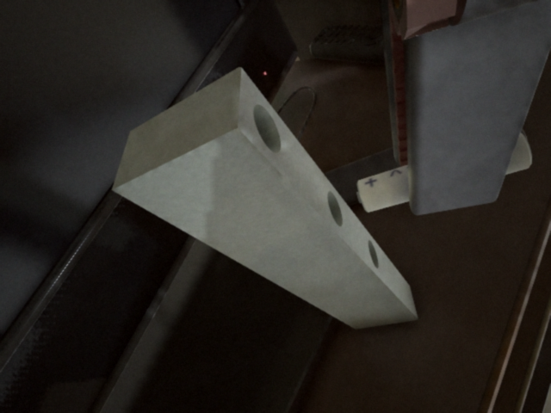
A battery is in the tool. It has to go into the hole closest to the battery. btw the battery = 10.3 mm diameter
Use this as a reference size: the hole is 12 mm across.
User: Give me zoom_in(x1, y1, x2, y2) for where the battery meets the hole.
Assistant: zoom_in(280, 140, 410, 270)
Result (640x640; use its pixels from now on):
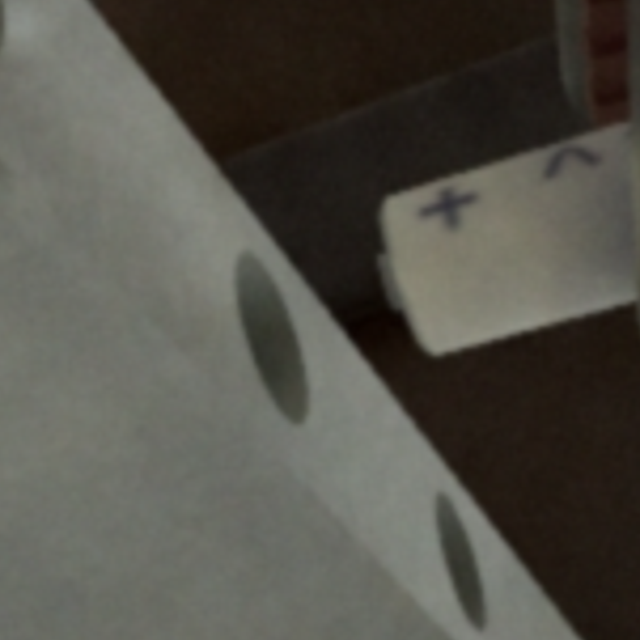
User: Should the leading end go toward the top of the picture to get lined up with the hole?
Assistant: no
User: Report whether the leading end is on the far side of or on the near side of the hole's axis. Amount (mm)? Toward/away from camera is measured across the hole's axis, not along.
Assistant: near side, 1.1 mm
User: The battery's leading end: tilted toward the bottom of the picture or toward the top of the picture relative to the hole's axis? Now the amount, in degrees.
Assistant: up, 1°
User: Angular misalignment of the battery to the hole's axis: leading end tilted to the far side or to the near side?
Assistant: near side
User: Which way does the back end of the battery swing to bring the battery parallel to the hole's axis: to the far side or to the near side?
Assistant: near side
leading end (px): (387, 283)
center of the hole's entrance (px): (272, 337)
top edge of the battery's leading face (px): (364, 206)
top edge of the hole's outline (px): (244, 250)
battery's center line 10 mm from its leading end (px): (548, 236)
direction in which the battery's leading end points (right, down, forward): [-0.89, 0.28, 0.37]
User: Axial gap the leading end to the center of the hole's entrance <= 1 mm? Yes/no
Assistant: no
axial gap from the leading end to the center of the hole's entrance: 8.4 mm
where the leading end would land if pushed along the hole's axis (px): (263, 323)
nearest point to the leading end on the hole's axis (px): (396, 298)
